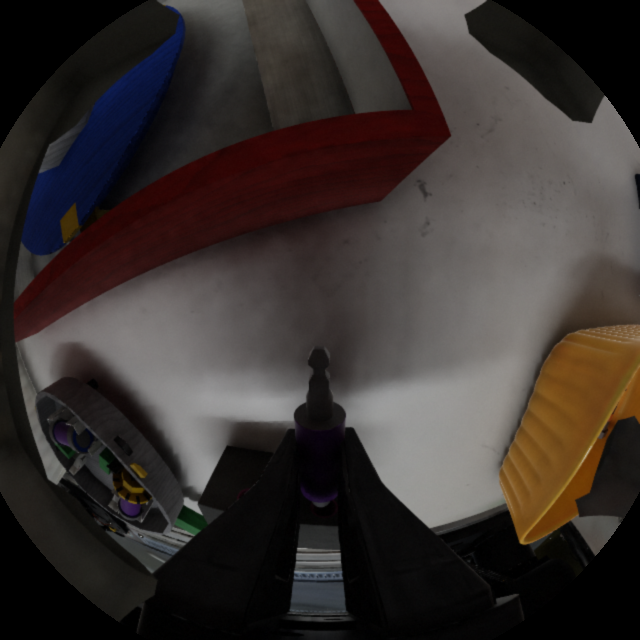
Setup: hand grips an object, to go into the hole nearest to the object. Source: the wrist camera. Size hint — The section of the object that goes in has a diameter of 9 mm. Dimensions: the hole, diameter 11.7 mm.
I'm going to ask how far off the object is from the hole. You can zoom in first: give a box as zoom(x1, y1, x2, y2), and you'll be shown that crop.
zoom(260, 450, 360, 550)
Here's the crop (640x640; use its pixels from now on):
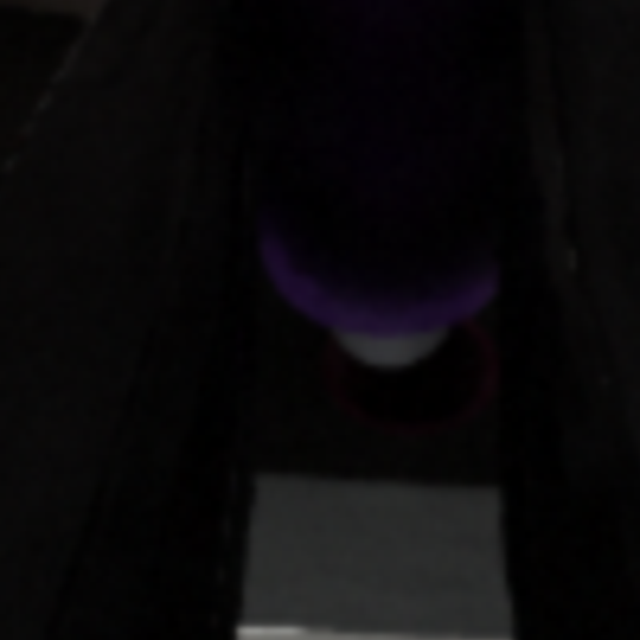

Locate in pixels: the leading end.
[390, 336]

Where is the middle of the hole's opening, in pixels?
[410, 365]

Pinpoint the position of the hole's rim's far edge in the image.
[417, 308]

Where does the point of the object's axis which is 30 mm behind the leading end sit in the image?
[387, 99]

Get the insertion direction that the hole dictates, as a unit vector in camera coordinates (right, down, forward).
[-0.05, 0.96, 0.26]

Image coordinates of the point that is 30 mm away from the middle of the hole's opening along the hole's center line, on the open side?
[439, 137]

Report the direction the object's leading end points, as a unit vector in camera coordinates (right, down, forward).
[0.01, 0.96, 0.28]

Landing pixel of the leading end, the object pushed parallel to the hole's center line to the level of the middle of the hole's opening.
[387, 365]

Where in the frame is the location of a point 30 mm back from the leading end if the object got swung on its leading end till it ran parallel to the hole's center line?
[415, 93]

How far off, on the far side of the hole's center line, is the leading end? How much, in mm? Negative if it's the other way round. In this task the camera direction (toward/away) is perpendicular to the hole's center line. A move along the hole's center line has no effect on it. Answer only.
0

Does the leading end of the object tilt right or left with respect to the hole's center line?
Right

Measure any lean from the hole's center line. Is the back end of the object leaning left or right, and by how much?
Left, 3.3°
